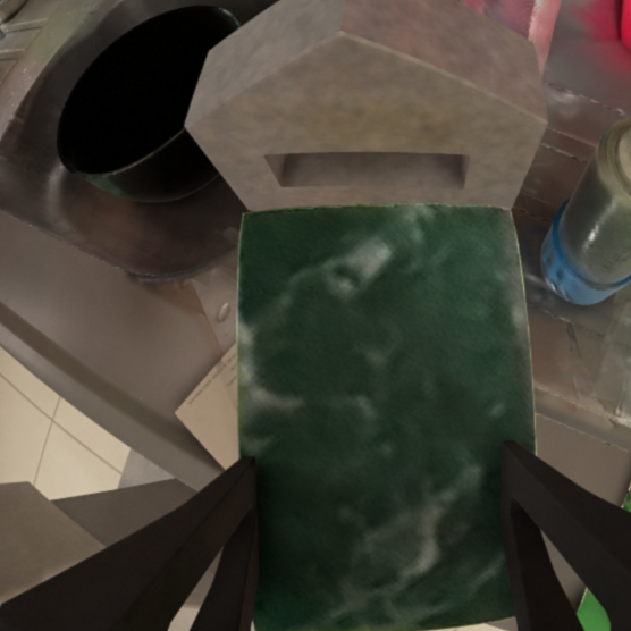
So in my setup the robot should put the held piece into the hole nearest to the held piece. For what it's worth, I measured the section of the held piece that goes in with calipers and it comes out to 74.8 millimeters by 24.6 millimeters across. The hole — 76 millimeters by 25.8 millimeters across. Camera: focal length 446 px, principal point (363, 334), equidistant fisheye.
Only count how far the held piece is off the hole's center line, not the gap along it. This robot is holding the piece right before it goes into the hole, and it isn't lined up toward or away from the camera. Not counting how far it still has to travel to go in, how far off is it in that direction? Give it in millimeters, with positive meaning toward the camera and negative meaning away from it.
+31.0 mm
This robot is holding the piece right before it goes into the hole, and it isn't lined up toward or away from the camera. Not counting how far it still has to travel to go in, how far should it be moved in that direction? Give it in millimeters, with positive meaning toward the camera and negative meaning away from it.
-31.0 mm
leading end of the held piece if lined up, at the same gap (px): (360, 255)
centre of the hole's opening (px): (367, 170)
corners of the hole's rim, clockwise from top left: (262, 154), (470, 154), (463, 189), (281, 187)
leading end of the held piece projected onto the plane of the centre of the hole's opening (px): (383, 122)
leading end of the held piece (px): (377, 219)
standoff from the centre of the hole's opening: 3.55 cm
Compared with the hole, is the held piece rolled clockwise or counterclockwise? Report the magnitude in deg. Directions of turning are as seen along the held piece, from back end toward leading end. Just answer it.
clockwise, 7°
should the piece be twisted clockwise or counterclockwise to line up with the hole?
counterclockwise
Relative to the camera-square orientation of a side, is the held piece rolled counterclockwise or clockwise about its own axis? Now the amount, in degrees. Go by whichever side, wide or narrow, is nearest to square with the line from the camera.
clockwise, 4°
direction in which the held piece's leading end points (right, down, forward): [-0.04, -0.99, 0.16]
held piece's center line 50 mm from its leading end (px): (385, 395)
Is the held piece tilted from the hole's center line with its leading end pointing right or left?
left
